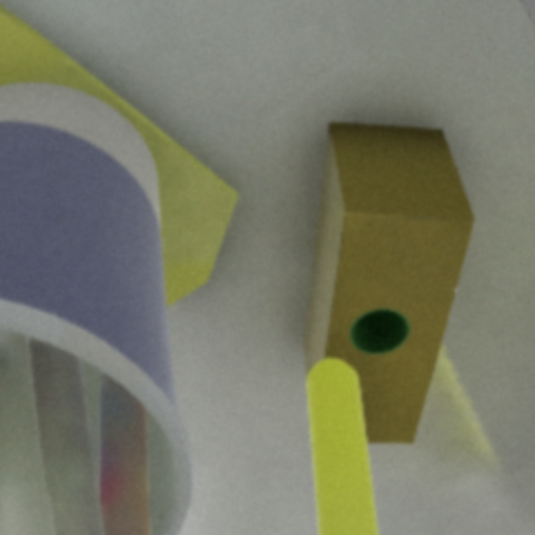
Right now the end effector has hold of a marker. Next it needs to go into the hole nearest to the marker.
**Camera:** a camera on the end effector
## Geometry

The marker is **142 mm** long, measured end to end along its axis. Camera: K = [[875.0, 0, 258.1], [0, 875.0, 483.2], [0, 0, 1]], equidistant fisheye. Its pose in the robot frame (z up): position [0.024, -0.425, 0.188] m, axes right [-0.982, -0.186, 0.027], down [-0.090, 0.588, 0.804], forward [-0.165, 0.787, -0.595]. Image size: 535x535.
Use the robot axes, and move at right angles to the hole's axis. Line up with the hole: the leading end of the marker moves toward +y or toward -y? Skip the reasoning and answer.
+y
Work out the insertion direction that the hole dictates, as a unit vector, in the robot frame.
[0.00, 0.00, -1.00]
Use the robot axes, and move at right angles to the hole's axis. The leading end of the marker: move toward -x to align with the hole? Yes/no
Yes
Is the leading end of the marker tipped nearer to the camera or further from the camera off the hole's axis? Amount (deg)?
Further, 1°
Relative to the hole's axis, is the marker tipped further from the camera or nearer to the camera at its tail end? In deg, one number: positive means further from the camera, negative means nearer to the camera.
-1
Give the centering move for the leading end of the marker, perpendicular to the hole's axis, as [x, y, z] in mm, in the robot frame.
[-15.4, 6.4, 0.0]
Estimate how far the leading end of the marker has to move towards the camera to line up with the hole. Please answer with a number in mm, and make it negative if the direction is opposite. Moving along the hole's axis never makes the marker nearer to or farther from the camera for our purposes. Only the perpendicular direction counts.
-11.6
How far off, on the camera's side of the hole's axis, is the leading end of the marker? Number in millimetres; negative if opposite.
11.6
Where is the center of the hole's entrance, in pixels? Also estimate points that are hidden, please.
(379, 332)
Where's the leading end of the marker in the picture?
(330, 370)
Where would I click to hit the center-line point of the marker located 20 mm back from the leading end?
(338, 443)
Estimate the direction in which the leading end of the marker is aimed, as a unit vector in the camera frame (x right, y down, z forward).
[-0.02, -0.80, 0.60]
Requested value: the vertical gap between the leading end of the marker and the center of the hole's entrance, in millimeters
21.2 mm
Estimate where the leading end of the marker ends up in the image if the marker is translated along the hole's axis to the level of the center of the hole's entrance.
(322, 303)
